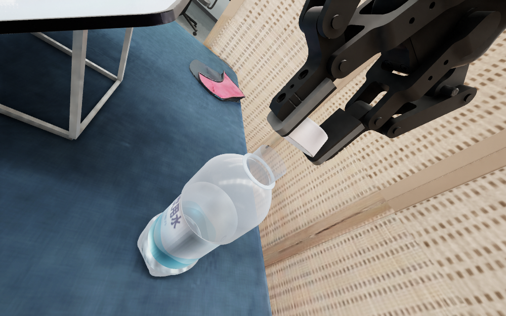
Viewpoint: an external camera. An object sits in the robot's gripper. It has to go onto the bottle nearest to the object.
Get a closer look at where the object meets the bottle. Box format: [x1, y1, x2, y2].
[210, 80, 340, 210]
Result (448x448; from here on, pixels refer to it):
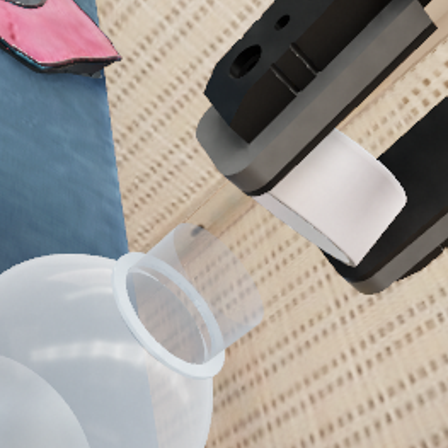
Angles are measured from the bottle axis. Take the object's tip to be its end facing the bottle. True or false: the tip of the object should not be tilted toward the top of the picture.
False
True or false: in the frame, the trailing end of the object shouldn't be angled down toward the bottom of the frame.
False
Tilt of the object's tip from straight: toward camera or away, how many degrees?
Toward, 22°
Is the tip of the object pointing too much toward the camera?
Yes
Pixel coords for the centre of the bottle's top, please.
[172, 311]
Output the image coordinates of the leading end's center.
[288, 217]
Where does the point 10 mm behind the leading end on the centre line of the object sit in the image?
[322, 174]
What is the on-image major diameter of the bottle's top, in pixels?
151
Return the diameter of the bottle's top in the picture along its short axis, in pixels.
71
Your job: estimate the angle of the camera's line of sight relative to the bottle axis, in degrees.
62
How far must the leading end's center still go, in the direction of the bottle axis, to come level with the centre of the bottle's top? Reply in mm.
31.6 mm
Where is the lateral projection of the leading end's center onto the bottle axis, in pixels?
[288, 216]
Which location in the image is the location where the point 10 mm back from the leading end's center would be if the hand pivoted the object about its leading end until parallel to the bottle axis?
[330, 182]
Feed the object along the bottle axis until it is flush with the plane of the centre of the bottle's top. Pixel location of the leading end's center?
[171, 313]
